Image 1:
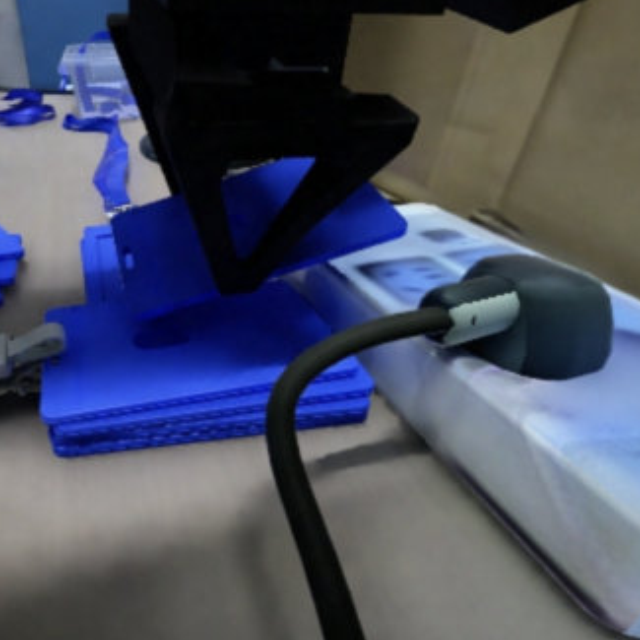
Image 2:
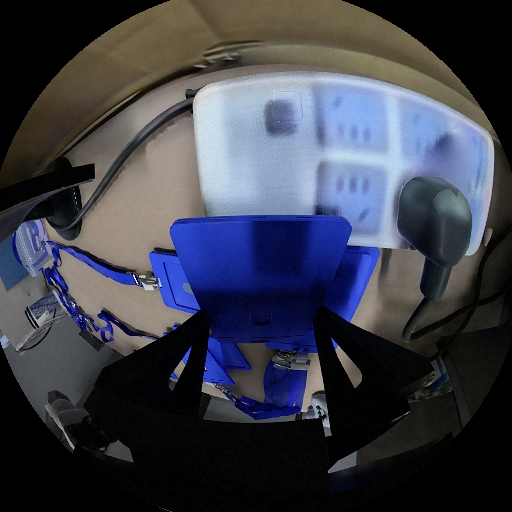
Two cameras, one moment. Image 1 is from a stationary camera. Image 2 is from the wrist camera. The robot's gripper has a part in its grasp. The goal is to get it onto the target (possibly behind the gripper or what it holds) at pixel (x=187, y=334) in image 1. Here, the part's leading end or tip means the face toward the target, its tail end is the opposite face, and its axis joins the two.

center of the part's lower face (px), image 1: (243, 228)
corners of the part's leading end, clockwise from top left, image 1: (111, 223), (332, 150), (411, 234), (132, 324)
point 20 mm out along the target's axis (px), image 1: (185, 289)
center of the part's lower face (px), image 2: (261, 301)
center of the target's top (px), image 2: (310, 313)
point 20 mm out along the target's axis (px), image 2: (309, 334)
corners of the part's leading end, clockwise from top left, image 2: (170, 218), (350, 215), (302, 335), (217, 338)
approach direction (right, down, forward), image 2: [0.22, -0.47, 0.86]
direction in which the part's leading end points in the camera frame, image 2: [-0.02, -0.68, 0.73]
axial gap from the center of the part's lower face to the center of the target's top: 27.5 mm
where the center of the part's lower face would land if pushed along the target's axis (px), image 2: (269, 274)
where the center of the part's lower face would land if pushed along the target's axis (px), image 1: (240, 285)

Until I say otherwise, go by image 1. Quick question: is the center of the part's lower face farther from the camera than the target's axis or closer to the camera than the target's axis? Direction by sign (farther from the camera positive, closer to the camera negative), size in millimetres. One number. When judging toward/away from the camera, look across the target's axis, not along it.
+40.8

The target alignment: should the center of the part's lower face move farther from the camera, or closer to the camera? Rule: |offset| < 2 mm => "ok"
closer

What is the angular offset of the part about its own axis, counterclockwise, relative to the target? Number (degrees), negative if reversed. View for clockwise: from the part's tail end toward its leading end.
-1.6

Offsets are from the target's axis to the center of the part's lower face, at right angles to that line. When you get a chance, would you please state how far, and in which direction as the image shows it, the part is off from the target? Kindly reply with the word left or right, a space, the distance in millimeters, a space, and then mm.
right 22.2 mm

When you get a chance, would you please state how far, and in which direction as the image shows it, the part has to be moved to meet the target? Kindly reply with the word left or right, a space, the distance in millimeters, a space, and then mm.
left 22.2 mm

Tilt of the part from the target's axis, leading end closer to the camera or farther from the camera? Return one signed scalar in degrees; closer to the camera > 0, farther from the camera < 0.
-16.8

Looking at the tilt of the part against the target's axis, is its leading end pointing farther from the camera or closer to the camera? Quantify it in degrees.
farther, 16.8°

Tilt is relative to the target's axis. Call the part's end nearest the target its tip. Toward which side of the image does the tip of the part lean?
Right
